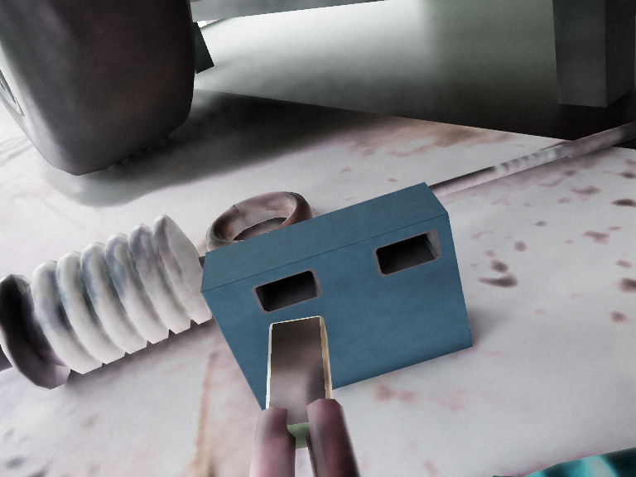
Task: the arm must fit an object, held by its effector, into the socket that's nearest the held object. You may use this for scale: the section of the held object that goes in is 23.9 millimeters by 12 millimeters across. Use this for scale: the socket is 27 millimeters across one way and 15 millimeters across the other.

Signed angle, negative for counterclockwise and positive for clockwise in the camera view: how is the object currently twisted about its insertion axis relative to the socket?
7°
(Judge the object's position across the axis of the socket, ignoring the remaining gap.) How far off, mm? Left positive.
-2 mm
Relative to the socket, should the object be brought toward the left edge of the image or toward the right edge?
It should be brought toward the left edge.
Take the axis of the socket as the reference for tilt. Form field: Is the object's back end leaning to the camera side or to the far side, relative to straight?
The back end leans 2° to the far side.
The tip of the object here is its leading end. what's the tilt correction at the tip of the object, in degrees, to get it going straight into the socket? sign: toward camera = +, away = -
-2°
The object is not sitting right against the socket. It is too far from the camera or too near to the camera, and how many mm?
Too near to the camera, by 1 mm.
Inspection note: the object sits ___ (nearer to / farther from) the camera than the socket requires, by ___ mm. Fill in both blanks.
Nearer to, 1 mm
